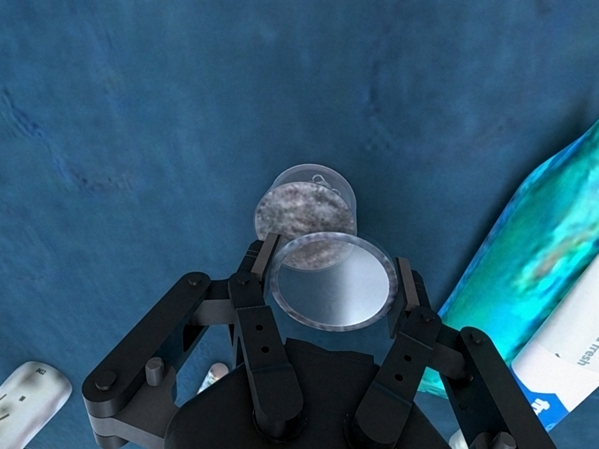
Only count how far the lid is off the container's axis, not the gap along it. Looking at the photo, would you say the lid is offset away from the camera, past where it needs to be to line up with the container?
Yes

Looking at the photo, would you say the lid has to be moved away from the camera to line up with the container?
No

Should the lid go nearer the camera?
Yes

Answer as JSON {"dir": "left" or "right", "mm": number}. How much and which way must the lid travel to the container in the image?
{"dir": "left", "mm": 20.0}

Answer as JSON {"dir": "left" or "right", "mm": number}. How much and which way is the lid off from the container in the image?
{"dir": "right", "mm": 20.0}

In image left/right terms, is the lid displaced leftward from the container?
No
